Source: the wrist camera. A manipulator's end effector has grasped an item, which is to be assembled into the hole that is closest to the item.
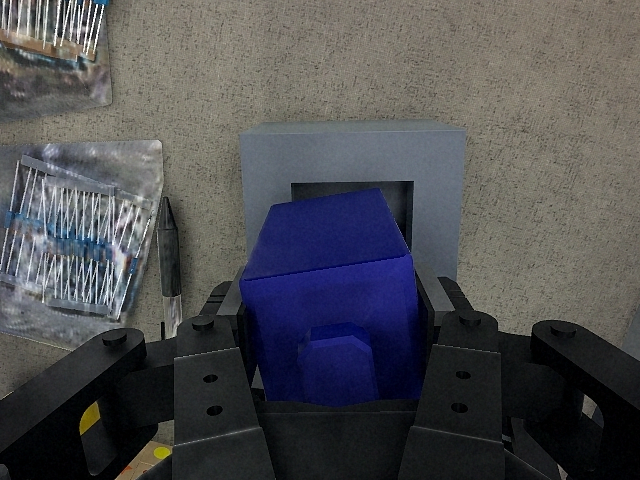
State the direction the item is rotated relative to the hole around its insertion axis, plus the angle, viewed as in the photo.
counterclockwise, 8°

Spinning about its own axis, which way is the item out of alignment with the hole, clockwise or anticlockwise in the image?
It's out anticlockwise.

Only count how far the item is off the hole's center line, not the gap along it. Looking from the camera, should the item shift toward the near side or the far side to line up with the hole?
Near side

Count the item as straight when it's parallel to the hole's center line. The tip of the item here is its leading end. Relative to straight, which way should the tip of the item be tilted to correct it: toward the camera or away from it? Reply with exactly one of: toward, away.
away

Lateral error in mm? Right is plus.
-8.0 mm

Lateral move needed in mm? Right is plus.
8.0 mm

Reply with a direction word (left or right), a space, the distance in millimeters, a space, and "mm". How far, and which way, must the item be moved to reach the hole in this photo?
right 8.0 mm
